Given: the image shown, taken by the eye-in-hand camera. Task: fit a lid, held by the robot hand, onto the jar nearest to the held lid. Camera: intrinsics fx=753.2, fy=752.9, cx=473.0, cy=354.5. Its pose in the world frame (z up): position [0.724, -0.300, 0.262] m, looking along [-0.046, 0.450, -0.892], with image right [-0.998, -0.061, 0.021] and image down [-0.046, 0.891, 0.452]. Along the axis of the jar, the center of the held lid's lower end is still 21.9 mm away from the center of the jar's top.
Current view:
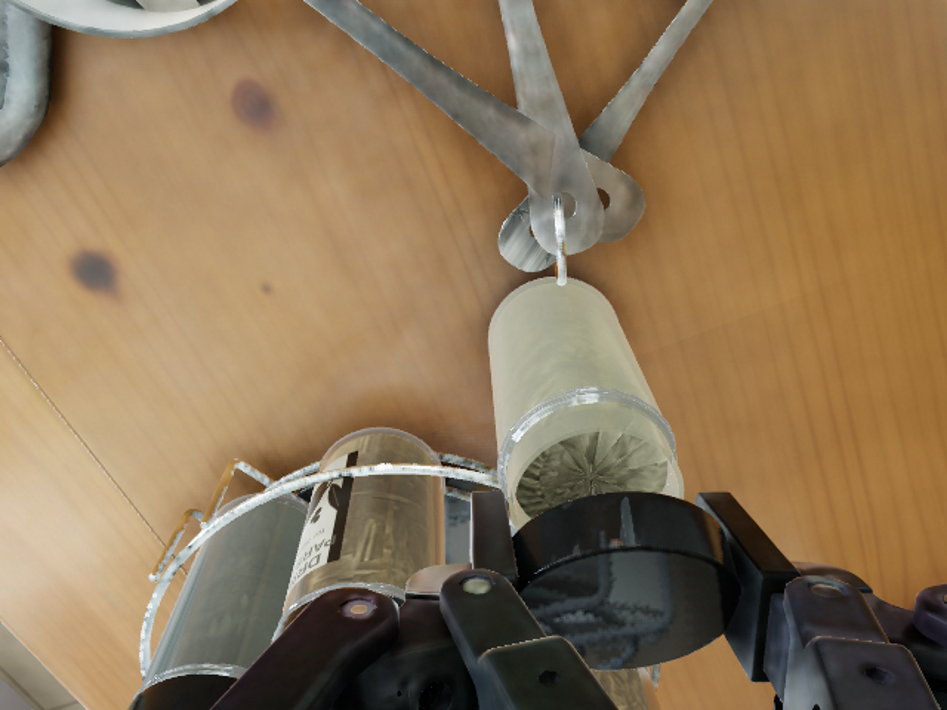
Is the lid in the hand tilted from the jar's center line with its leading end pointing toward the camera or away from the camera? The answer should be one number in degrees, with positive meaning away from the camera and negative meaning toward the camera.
-14
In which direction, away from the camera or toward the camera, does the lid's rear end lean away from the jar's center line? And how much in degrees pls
Away, 14°
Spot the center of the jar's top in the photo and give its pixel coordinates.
[596, 501]
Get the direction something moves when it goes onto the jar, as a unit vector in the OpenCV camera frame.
[-0.02, -0.45, 0.89]
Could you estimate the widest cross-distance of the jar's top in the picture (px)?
178 px
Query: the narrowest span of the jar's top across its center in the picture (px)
140 px
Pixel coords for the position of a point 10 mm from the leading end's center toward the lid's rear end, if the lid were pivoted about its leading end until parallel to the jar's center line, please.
[622, 596]
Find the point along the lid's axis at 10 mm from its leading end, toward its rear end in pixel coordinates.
[620, 605]
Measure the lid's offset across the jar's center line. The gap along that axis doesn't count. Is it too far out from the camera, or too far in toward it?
Too far in toward the camera, 2 mm.
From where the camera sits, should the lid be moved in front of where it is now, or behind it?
behind
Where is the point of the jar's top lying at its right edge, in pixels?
[684, 480]
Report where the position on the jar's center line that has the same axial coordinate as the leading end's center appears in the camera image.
[614, 568]
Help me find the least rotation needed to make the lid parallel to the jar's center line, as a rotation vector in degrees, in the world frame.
[15, 0, 0]
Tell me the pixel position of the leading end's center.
[613, 560]
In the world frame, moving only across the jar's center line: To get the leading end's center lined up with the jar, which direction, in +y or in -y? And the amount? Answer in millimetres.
+y, 2 mm
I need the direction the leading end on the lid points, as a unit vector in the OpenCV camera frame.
[-0.01, -0.66, 0.75]
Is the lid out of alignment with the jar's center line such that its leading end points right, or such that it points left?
Right
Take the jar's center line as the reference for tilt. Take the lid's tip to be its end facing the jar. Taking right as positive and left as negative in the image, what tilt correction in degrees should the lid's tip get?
-4°
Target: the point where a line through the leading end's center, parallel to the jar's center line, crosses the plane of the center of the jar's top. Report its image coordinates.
[595, 493]
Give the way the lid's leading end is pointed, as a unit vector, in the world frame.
[0.01, -0.25, -0.97]
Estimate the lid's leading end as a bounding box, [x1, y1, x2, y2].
[501, 490, 726, 617]
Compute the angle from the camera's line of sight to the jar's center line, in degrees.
39°
